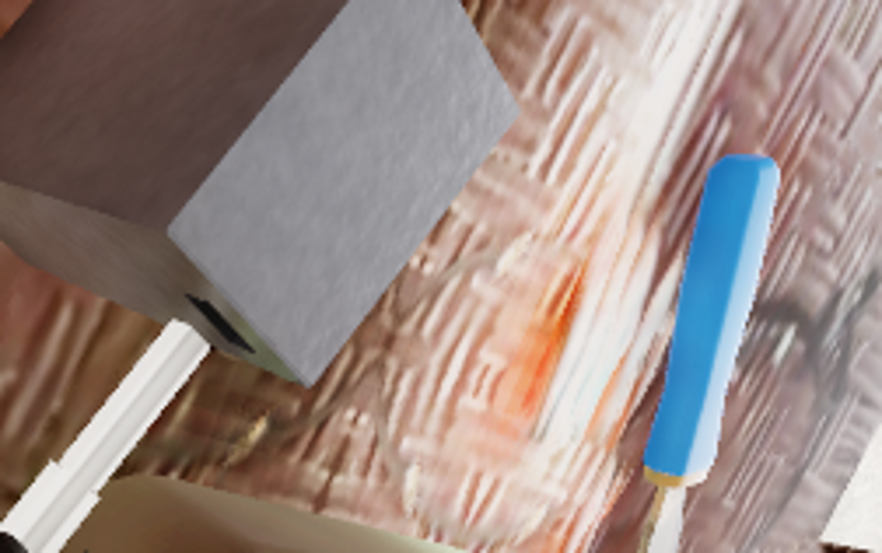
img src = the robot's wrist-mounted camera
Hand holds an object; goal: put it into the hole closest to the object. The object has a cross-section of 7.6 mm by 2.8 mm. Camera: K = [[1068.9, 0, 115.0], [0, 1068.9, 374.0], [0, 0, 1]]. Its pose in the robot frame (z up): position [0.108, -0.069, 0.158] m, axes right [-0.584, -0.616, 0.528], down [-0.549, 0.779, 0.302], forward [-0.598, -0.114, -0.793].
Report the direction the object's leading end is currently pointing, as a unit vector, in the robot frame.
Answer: [0.01, -1.00, 0.02]

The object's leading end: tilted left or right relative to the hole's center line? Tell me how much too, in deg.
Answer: 0°

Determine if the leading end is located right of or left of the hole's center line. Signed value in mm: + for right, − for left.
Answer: -2.0

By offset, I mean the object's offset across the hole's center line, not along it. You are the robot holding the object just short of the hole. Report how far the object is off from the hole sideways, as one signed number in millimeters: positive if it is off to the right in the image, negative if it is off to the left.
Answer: -2.0 mm

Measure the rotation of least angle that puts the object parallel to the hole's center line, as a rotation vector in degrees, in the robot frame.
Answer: [1, 0, 0]

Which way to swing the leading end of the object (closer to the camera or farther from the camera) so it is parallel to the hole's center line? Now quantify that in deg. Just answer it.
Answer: 1° farther

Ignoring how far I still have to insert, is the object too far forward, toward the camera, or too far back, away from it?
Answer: It's too far back.

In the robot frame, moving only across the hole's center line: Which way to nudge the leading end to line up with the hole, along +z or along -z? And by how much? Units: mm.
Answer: 5.7 mm +z

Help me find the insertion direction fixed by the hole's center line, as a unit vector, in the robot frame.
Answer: [0.00, -1.00, 0.00]

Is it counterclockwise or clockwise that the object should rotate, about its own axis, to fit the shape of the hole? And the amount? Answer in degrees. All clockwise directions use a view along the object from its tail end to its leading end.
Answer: Can't tell exactly from this view: somewhere between 22° clockwise and 6° counterclockwise. I'd look again from closer, or from another side.

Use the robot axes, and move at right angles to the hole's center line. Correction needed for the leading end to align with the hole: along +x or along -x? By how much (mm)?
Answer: 2.0 mm +x
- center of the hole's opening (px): [220, 323]
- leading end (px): [193, 332]
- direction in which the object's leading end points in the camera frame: [0.62, -0.78, 0.10]
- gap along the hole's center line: 1.8 mm
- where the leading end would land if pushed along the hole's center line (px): [201, 321]
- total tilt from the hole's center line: 1°
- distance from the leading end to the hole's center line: 6.0 mm
